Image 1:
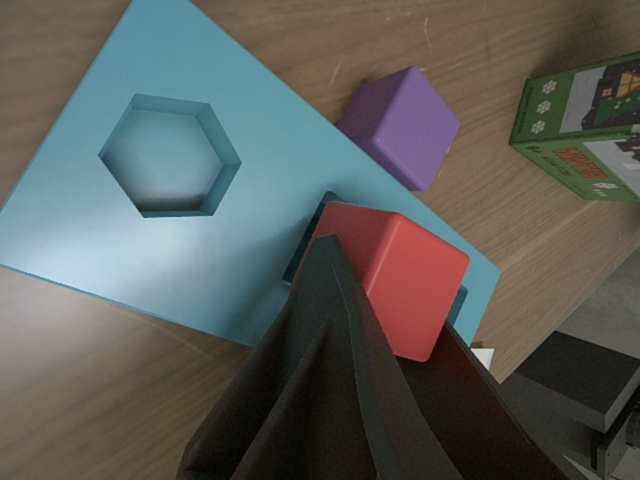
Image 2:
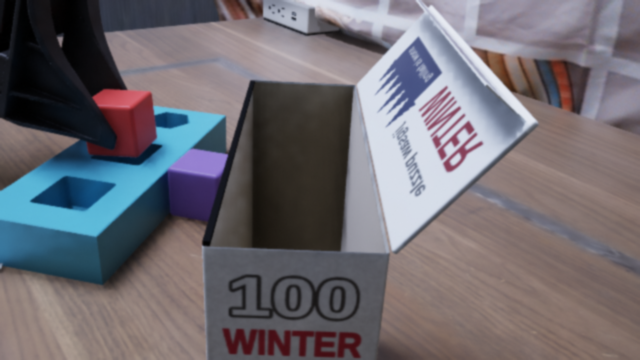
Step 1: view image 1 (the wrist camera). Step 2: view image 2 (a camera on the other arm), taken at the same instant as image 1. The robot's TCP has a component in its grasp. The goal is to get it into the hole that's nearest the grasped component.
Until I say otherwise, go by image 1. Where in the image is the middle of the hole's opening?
(340, 255)
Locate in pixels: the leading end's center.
(344, 262)
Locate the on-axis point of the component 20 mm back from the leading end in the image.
(373, 276)
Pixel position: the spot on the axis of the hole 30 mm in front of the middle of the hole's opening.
(388, 271)
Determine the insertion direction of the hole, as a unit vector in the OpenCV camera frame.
[-0.52, -0.15, 0.84]
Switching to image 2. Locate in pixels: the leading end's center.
(124, 147)
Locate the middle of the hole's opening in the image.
(127, 151)
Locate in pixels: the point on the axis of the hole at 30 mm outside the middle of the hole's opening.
(124, 116)
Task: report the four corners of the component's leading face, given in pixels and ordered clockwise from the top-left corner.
(87, 155), (111, 136), (158, 138), (138, 158)
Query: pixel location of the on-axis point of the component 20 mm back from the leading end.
(120, 123)
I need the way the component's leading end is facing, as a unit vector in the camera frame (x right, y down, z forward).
[0.00, 0.90, 0.43]
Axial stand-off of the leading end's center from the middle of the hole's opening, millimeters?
3.8 mm
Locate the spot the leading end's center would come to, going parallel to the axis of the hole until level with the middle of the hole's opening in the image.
(124, 151)
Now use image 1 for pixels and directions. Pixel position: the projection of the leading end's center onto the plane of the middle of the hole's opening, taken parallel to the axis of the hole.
(339, 261)
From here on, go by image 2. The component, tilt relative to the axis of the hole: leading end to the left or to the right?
Right
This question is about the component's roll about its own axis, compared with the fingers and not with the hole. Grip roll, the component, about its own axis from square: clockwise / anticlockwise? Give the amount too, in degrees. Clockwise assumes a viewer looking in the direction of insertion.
2° anticlockwise
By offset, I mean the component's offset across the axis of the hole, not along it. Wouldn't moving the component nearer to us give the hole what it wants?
Yes
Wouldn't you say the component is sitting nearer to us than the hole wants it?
No
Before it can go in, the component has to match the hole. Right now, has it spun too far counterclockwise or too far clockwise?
counterclockwise
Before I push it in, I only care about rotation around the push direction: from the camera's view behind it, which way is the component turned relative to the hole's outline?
Counterclockwise
